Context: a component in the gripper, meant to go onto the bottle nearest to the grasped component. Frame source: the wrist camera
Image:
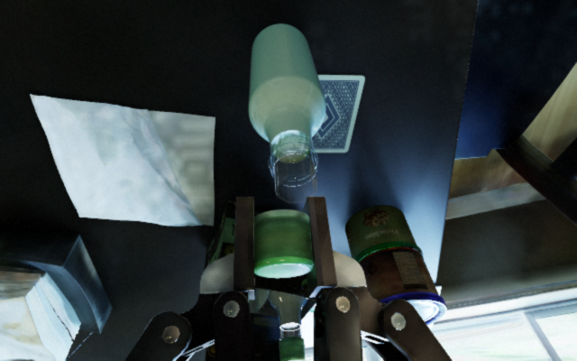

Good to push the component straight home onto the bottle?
No. Swing the component's rear end 15.9° towards the camera, pivoting on its leading end. Move the component 8 mm right. Then guide it straight on.
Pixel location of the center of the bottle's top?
(296, 189)
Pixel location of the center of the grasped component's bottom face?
(280, 222)
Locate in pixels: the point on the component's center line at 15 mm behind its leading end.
(282, 257)
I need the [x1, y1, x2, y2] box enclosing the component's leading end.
[250, 208, 311, 233]
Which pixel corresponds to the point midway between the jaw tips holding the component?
(279, 204)
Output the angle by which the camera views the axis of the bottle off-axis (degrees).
45.5
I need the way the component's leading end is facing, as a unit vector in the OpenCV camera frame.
[-0.06, -0.86, 0.50]
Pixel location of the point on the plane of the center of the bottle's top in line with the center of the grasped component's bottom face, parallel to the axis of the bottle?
(279, 190)
